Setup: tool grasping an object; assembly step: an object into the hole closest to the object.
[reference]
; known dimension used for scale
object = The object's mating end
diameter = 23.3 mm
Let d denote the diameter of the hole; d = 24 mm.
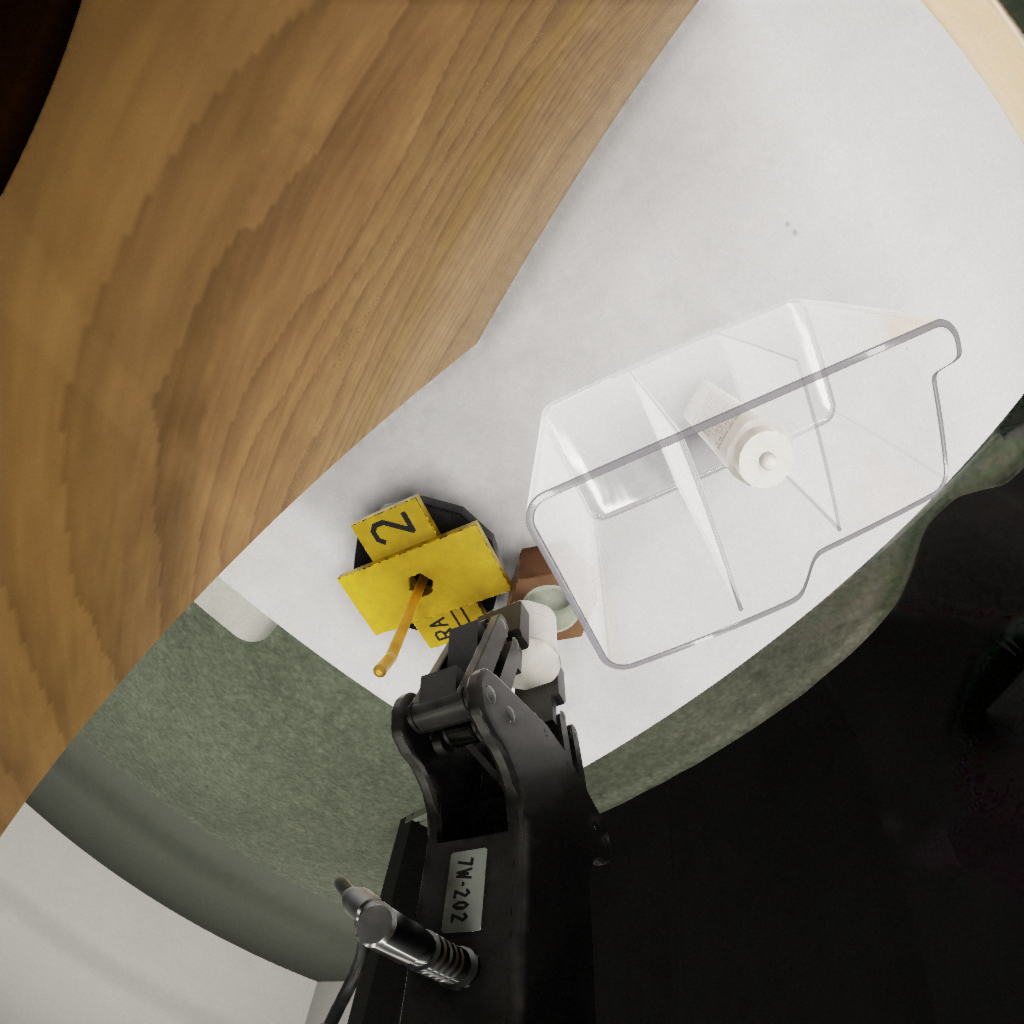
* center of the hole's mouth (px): [550, 609]
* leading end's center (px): [527, 623]
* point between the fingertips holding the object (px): [522, 646]
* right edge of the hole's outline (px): [577, 611]
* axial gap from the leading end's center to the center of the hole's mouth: 16 mm
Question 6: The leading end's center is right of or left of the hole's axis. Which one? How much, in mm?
left, 9 mm
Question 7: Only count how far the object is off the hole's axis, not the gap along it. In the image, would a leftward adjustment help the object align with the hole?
No
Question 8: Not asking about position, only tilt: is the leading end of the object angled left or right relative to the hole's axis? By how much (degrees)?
left, 1°
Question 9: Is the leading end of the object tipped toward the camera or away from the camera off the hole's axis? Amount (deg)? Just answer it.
0°
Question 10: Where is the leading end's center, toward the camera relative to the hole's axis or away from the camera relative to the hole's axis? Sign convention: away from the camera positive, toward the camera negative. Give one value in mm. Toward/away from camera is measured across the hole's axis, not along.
-4
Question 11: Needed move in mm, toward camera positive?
-4 mm
